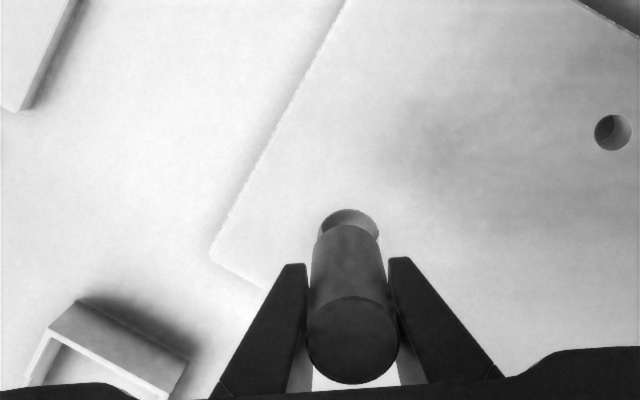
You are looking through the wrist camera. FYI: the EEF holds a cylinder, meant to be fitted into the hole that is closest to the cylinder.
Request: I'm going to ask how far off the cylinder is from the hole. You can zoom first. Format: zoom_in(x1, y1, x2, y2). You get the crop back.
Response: zoom_in(230, 110, 520, 400)
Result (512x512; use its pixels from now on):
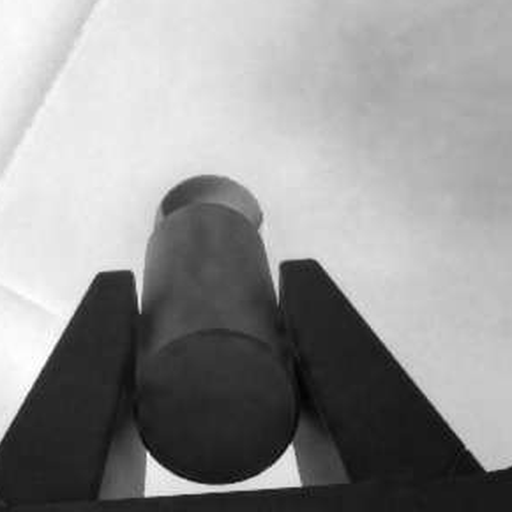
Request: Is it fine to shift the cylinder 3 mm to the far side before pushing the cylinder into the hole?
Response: Not yet. Swing the cylinder's rear end 4° left, pivoting on its leading end. Then make that move, and slide it straight in.
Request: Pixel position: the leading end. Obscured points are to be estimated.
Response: [205, 260]
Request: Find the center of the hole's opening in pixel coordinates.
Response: [210, 228]
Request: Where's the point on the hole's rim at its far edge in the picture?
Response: [202, 281]
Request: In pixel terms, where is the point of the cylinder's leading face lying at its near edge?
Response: [213, 202]
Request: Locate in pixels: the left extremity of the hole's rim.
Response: [155, 221]
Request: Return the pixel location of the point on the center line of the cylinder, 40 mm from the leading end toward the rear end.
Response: [214, 374]
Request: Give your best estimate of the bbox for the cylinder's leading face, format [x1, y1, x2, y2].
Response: [144, 201, 265, 317]
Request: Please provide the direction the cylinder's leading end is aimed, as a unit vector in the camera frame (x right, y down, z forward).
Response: [0.01, -0.22, 0.98]
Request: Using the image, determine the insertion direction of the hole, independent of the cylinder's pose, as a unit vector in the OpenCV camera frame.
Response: [0.08, -0.23, 0.97]
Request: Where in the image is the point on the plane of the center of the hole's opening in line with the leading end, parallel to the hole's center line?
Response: [212, 208]
